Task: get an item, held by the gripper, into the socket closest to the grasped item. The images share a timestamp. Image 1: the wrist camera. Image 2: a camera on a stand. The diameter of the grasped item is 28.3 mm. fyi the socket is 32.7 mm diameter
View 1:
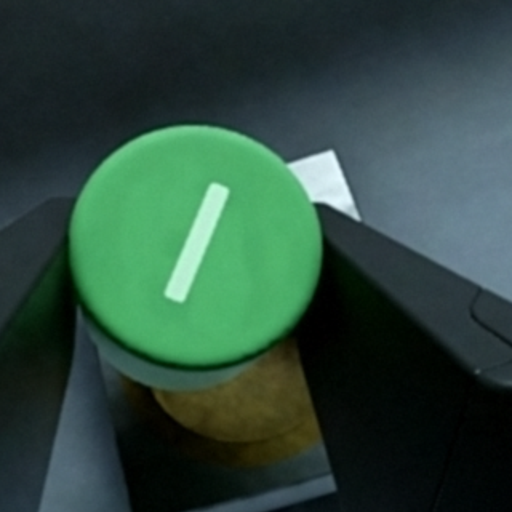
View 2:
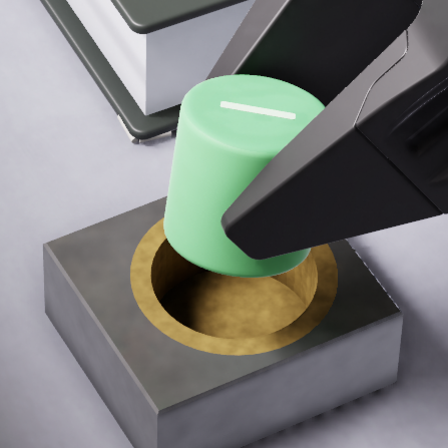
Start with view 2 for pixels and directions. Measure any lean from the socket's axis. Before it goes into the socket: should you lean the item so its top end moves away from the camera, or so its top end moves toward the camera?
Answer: toward
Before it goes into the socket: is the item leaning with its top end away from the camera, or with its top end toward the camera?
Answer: away
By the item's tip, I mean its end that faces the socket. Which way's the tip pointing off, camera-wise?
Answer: Toward the camera.
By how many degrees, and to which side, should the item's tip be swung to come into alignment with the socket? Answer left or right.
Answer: 6 degrees, right
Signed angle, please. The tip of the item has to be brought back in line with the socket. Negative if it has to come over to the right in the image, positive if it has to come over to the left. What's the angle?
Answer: -6°
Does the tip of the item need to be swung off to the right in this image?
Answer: Yes.
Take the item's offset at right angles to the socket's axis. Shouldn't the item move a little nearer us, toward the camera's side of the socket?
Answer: No
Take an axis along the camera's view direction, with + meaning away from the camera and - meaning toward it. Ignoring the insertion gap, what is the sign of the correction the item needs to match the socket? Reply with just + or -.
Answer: +
